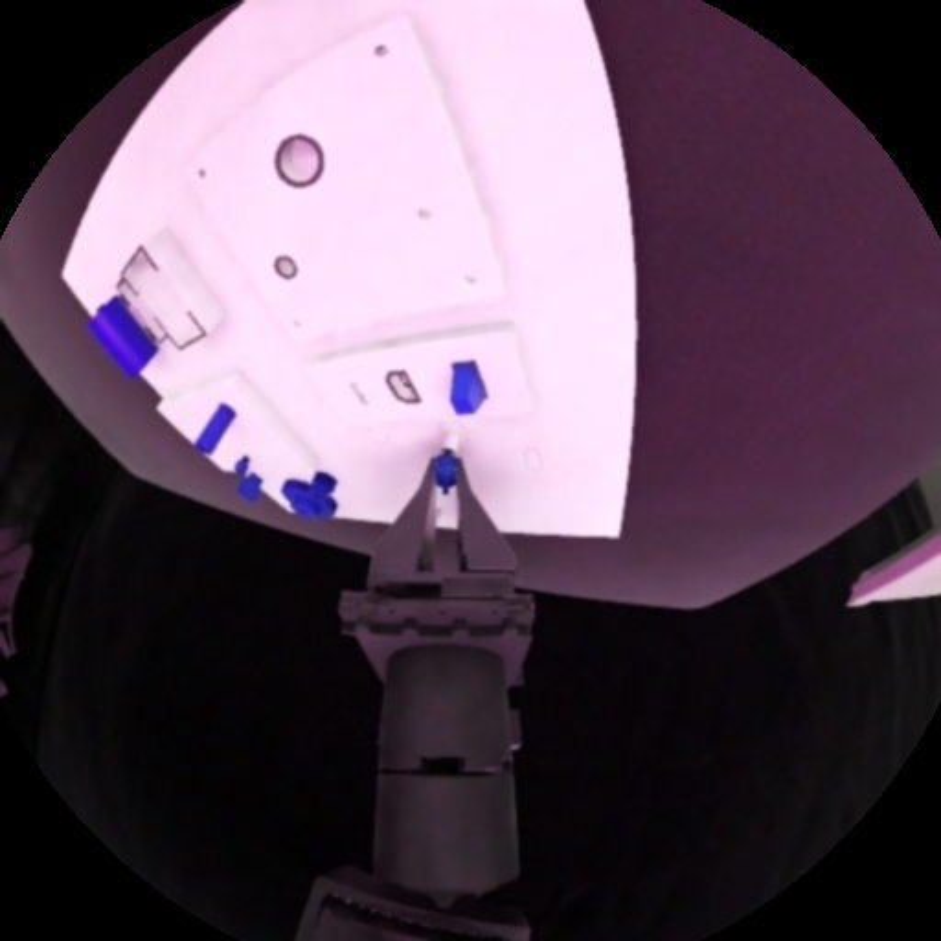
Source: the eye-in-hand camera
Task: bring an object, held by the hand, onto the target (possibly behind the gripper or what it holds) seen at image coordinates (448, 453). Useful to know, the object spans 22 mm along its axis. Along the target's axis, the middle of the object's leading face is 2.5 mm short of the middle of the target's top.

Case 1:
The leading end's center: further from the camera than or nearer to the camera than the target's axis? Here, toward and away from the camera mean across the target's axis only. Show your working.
Leading end at [446, 460], target at [448, 453]
Gap along the axis ≈ 2.5 mm
Pushed straight on, it lands at [447, 457]
Its miss has a component of 3.9 px further from the camera
Scale that way ≈ 0.95 px/mm
Offset = 3.9 / 0.95 = 4.1 mm
So: further
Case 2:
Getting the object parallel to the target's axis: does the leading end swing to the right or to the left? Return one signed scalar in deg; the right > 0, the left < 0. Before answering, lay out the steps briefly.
Leading end at [446, 460]
20 mm back along its center line: [445, 490]
If it were straight, that would be at [437, 490]
The difference has a component of 7.9 px to the right
At about 1.84 px/mm, that's 7.9 / 1.84 = 4.3 mm
Its tail end leans asin(4.3 / 20) = 12° that way, so its leading end points to the left
So: 12
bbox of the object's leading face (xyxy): [434, 453, 458, 467]
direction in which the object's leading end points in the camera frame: [-0.01, -0.84, 0.54]
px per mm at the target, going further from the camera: 1.0
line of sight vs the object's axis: 56°
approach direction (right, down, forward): [0.21, -0.83, 0.52]
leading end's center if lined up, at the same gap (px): [447, 456]
